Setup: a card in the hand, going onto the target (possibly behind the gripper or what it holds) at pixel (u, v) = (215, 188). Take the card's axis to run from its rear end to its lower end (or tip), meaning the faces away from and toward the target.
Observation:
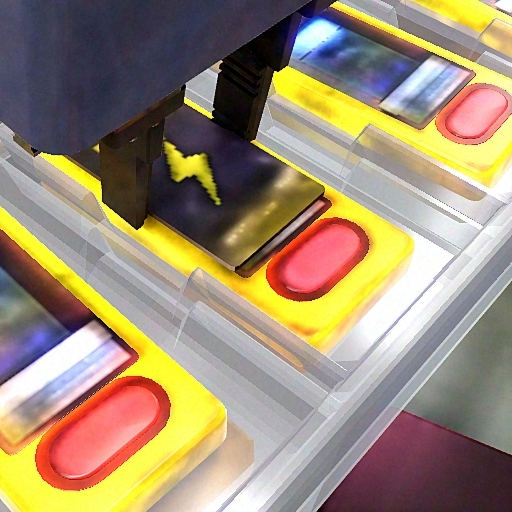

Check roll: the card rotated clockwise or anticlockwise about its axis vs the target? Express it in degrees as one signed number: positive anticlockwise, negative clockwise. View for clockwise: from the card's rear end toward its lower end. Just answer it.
1

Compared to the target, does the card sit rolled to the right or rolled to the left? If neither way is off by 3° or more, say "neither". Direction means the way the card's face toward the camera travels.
neither

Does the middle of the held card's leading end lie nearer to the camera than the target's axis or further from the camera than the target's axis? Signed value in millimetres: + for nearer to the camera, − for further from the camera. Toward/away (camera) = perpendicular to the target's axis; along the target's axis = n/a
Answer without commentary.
-9.1

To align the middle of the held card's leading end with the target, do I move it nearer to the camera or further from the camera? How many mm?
nearer, 9.1 mm

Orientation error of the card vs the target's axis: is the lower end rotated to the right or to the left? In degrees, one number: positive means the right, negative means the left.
-1
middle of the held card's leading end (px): (183, 167)
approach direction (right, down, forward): [-0.04, 0.65, 0.76]
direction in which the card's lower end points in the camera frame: [-0.05, 0.65, 0.75]
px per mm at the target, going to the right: 3.0
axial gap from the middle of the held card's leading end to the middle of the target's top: 1.5 mm
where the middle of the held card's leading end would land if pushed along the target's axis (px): (183, 170)
